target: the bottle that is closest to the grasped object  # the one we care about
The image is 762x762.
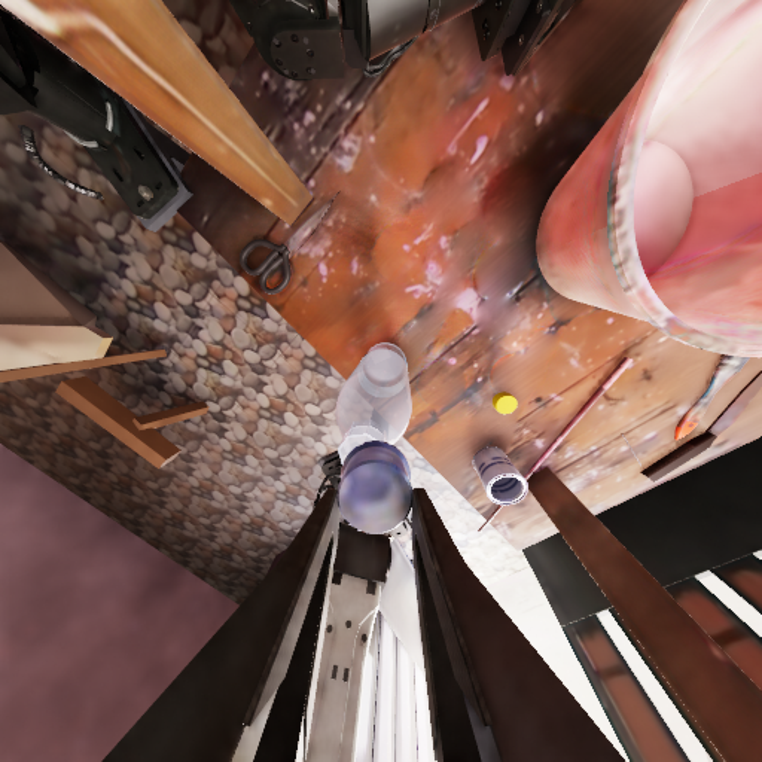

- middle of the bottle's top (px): [362, 454]
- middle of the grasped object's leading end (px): [375, 474]
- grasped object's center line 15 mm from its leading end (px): [375, 491]
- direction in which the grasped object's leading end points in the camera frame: [-0.01, -0.04, 1.00]
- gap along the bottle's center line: 16.3 mm
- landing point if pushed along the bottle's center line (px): [378, 453]
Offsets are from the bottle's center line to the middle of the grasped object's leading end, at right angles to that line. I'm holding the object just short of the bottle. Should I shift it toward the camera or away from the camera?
I should shift it away from the camera.
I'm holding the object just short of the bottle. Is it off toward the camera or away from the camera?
It's off toward the camera.
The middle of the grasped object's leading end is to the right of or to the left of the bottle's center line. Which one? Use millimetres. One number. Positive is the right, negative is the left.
8.8
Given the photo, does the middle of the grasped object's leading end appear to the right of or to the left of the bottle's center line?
right
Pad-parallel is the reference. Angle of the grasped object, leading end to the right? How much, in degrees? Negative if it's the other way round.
-0.1
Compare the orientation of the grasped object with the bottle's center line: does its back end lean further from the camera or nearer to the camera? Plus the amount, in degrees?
nearer, 16.2 degrees
